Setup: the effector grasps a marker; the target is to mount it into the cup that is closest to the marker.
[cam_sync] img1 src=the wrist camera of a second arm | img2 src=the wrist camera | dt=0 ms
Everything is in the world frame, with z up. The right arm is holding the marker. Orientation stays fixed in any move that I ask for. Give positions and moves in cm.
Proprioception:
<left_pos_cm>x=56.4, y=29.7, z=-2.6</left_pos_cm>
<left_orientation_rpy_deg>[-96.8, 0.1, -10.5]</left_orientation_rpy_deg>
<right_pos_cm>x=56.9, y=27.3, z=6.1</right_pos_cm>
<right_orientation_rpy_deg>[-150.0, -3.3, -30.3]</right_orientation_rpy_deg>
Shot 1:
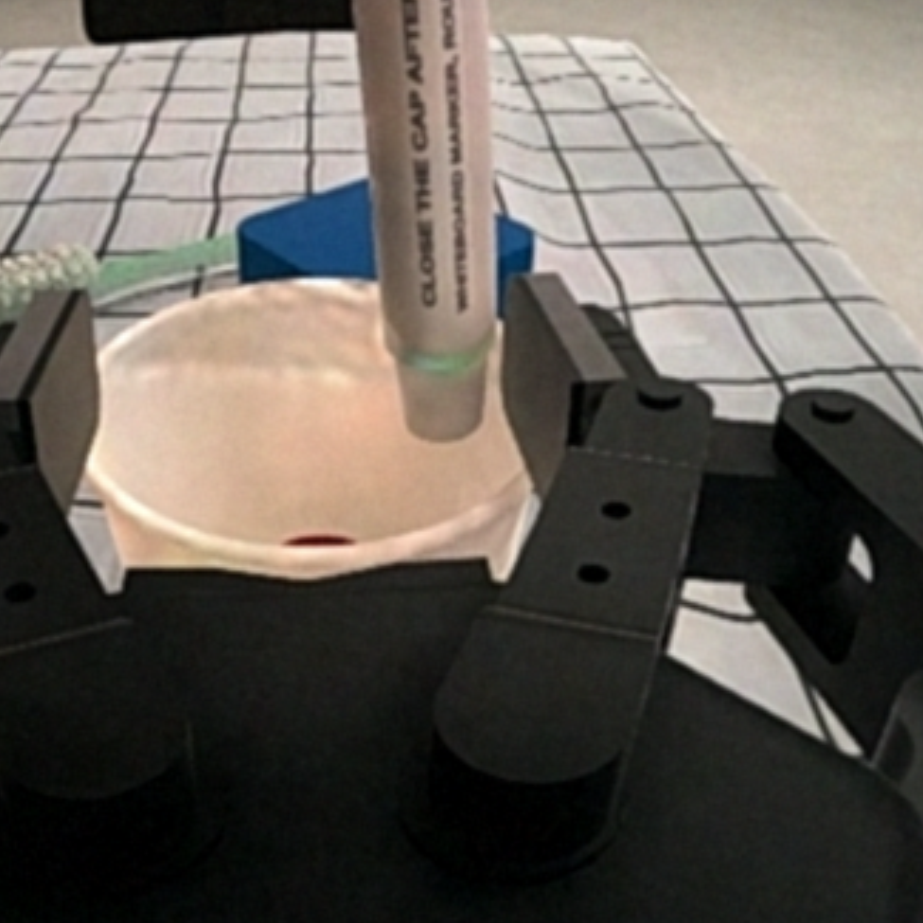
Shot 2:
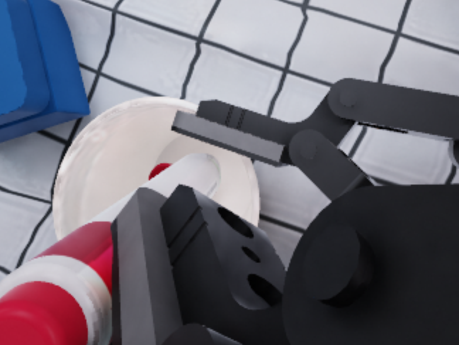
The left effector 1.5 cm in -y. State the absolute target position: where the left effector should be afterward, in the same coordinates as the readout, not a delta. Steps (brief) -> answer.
Now at x=56.4, y=29.7, z=-2.6
Move by x=0.0, y=-1.5, z=0.0
x: 56.4 + 0.0 = 56.4
y: 29.7 - 1.5 = 28.2
z: -2.6 + 0.0 = -2.6
=> x=56.4, y=28.2, z=-2.6
